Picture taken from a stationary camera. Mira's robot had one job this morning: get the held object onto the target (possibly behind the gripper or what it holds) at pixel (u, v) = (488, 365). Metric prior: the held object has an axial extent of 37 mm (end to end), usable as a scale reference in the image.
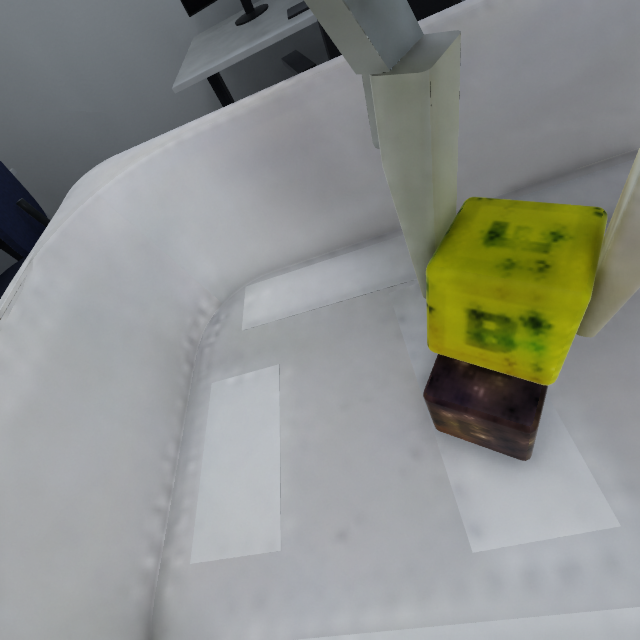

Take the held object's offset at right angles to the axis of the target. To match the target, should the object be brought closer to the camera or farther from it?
Closer
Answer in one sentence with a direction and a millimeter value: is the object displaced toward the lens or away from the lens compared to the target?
It is displaced 7.0 mm away from the lens.
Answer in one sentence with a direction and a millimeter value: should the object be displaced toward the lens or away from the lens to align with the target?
It should be displaced 7.0 mm toward the lens.
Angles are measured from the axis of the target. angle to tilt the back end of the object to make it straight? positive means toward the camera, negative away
+8.6°
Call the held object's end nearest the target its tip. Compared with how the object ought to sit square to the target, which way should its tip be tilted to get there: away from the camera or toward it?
Away from the camera
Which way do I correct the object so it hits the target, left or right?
left
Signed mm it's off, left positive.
-3.7 mm
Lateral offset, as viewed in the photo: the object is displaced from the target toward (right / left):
Right
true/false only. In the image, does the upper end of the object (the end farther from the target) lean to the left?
false
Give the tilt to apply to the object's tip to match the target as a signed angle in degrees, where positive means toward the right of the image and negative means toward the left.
+6.8°
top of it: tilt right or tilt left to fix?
left
